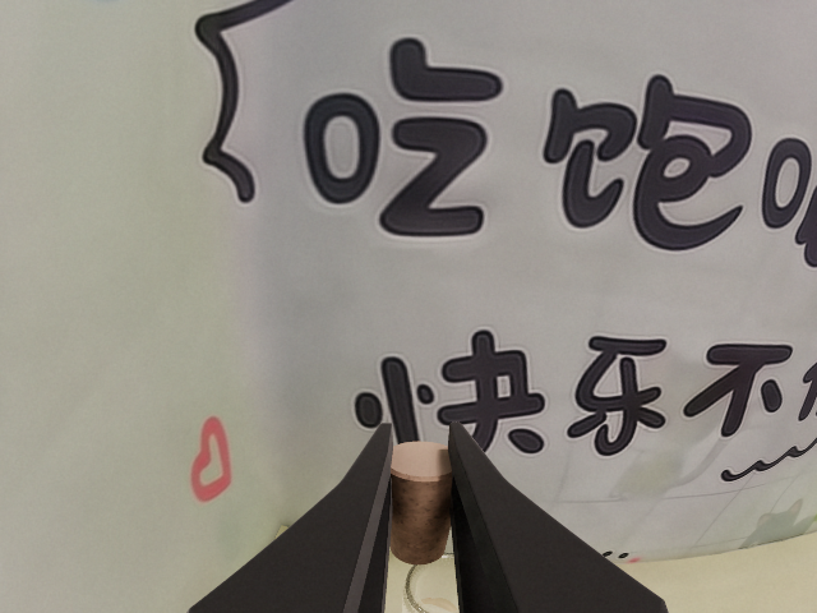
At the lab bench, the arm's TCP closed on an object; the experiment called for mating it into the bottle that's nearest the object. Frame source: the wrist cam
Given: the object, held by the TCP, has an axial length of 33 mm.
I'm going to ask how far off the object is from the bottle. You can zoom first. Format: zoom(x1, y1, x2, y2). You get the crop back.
zoom(310, 333, 590, 613)
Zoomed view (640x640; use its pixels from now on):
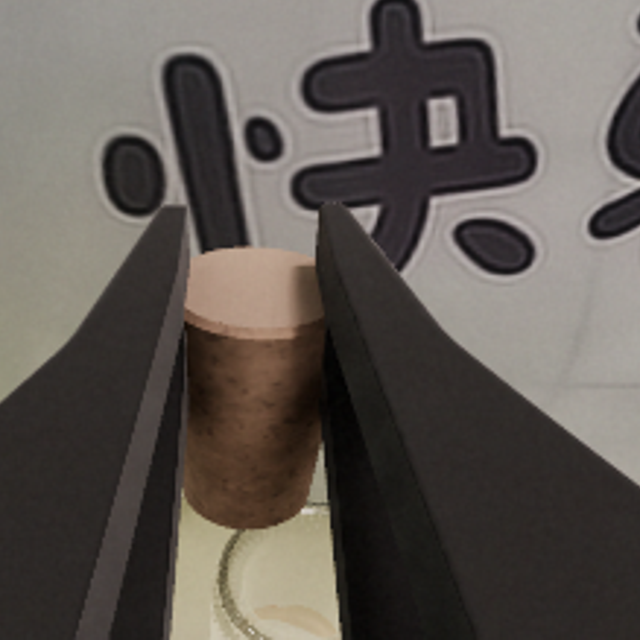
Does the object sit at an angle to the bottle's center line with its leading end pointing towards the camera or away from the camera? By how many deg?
towards, 22°
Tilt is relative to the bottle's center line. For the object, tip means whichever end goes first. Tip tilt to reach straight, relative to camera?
22° away from the camera.
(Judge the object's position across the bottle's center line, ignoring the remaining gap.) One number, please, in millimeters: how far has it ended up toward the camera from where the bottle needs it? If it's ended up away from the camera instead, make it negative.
-3 mm
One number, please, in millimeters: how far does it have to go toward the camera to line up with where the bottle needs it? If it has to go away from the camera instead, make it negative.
+3 mm
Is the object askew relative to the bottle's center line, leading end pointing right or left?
right
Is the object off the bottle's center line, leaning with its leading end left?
no
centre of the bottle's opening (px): x=312, y=574
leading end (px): x=246, y=493
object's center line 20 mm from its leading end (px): x=252, y=376
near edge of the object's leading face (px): x=233, y=533
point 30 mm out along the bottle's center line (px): x=337, y=487
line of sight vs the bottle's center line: 23°
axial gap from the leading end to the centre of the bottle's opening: 19 mm
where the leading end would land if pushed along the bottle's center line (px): x=239, y=546
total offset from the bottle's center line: 12 mm
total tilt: 22°
